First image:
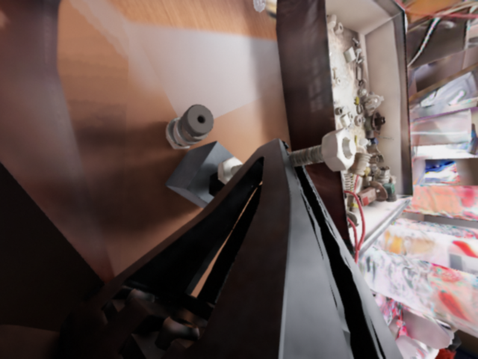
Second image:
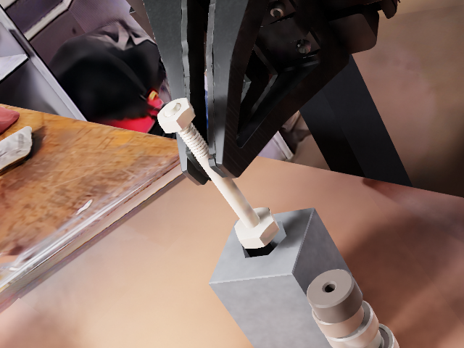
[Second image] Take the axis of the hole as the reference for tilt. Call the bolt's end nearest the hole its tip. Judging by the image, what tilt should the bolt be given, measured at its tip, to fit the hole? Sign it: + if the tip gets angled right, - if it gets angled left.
-2.6°
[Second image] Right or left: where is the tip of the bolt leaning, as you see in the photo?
right
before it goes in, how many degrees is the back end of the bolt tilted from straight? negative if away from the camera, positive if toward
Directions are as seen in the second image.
+5.7°
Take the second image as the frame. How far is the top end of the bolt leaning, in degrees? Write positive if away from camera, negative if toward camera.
-5.7°
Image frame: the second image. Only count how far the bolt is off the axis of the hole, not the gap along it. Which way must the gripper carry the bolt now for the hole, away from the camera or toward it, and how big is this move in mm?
Away from the camera, 8 mm.
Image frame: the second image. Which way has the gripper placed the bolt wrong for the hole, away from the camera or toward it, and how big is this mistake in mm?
Toward the camera, 8 mm.
